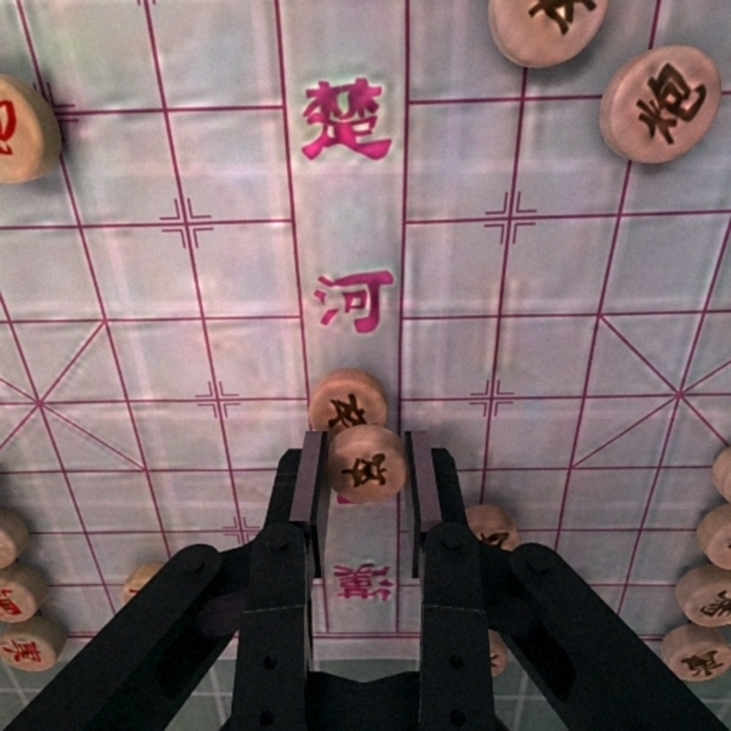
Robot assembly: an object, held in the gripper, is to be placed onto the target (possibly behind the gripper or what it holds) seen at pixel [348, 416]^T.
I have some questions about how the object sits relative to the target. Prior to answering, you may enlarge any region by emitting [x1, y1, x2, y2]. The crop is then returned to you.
[290, 330, 530, 570]
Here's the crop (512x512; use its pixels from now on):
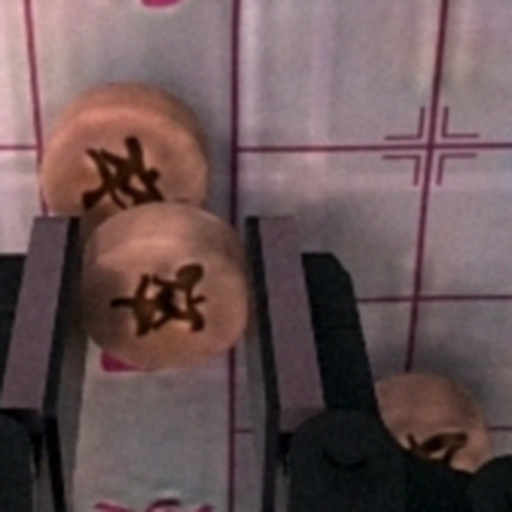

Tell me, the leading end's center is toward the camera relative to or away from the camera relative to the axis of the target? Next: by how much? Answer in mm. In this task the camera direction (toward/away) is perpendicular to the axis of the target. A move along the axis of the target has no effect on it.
11 mm away

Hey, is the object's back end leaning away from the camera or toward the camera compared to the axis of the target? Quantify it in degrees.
5° away

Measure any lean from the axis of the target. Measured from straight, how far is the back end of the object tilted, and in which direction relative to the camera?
5°, away from the camera
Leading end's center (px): [165, 264]
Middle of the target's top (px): [124, 185]
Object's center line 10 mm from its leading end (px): [164, 311]
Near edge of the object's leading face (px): [170, 197]
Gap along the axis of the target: 3 mm
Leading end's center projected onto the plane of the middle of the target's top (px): [165, 252]
